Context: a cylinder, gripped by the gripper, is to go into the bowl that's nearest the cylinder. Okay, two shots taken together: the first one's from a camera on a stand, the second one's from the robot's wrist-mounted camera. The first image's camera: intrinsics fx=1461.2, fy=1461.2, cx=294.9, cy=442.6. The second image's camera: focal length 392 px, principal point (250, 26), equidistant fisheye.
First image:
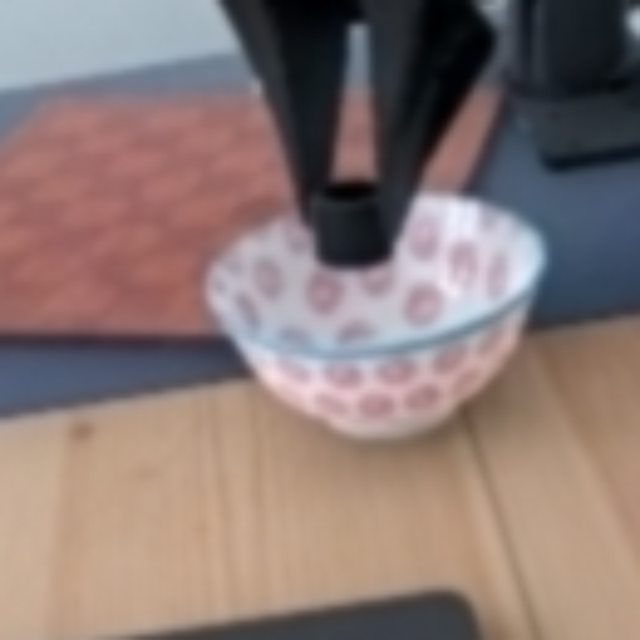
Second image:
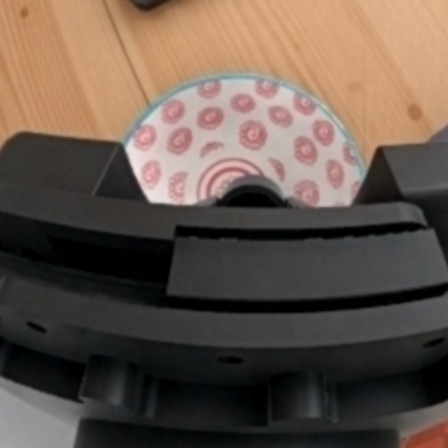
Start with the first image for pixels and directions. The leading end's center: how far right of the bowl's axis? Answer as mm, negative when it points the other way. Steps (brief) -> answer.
Leading end at (355, 257), bowl at (374, 264)
Gap along the axis ≈ 2.1 mm
Pushed straight in, it lands at (355, 262)
Its miss has a component of 18.2 px left
Scale that way ≈ 2.82 px/mm
Offset = 18.2 / 2.82 = 6.5 mm
So: -6.5
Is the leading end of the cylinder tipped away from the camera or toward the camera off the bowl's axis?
Toward
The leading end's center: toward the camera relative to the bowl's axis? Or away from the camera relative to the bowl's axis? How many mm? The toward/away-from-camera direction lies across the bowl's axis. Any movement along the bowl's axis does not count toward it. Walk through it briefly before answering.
Leading end at (355, 257), bowl at (374, 264)
Gap along the axis ≈ 2.1 mm
Pushed straight in, it lands at (355, 262)
Its miss has a component of 4.5 px away from the camera
Scale that way ≈ 1.28 px/mm
Offset = 4.5 / 1.28 = 3.5 mm
So: Away, 3.5 mm
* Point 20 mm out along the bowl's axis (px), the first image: (368, 213)
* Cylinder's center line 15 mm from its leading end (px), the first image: (352, 216)
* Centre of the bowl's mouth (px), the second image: (236, 203)
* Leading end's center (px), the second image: (252, 205)
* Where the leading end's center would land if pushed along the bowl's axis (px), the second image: (252, 204)
